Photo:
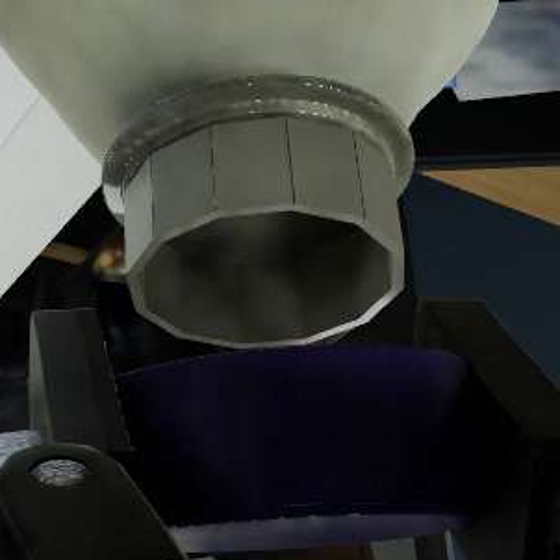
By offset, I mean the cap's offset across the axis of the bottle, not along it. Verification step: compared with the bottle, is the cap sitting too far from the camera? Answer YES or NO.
NO

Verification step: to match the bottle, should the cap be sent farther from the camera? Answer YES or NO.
YES

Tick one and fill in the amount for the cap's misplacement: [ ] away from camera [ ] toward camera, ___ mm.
Toward camera, 14.3 mm

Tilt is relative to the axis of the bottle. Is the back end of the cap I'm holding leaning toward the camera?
No.

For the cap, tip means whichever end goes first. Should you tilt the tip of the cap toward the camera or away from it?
away

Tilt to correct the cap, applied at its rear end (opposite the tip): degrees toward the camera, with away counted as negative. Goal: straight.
16°
